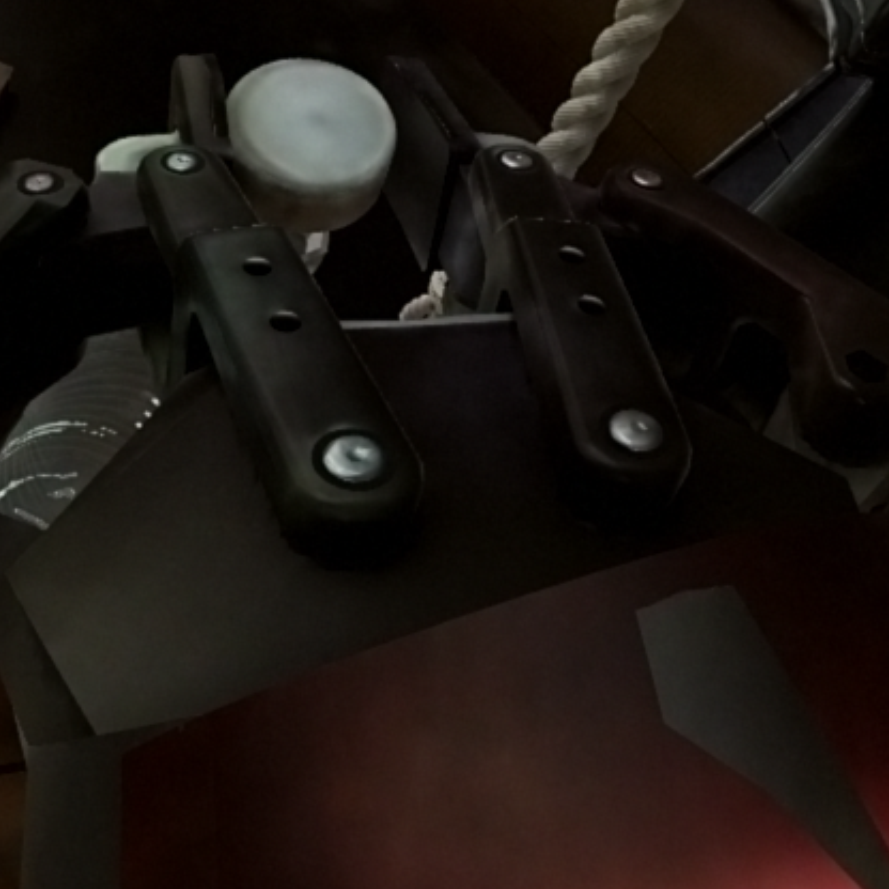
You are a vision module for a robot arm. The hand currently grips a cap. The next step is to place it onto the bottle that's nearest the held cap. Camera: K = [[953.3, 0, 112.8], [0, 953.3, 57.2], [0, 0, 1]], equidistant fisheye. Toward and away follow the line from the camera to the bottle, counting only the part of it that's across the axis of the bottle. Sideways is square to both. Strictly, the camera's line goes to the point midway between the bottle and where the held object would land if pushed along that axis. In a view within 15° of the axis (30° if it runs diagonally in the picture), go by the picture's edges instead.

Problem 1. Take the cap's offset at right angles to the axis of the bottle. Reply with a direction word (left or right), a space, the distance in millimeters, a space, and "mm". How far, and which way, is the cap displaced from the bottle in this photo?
left 1 mm
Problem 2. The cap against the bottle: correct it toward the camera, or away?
away
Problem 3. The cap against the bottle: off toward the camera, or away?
toward the camera
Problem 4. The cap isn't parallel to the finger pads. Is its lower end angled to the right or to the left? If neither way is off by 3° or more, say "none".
none
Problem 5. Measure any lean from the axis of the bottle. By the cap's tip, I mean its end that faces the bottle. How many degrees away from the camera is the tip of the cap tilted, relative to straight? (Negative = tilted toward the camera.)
12°
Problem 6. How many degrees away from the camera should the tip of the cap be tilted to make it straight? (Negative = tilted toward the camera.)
-12°
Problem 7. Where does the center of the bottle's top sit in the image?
[275, 214]
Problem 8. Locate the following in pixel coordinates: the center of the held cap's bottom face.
[300, 163]
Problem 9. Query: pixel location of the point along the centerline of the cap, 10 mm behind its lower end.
[309, 126]
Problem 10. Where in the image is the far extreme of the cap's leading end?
[330, 106]
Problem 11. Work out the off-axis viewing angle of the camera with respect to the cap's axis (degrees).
38°
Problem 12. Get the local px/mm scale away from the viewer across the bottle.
3.7
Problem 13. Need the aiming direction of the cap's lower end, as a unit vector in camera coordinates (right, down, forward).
[0.01, 0.69, 0.73]
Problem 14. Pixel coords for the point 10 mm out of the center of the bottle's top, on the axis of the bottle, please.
[295, 181]
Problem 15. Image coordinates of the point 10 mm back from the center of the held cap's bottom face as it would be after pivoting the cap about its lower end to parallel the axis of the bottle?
[324, 124]
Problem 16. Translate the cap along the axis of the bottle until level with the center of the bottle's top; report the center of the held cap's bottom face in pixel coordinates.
[261, 228]
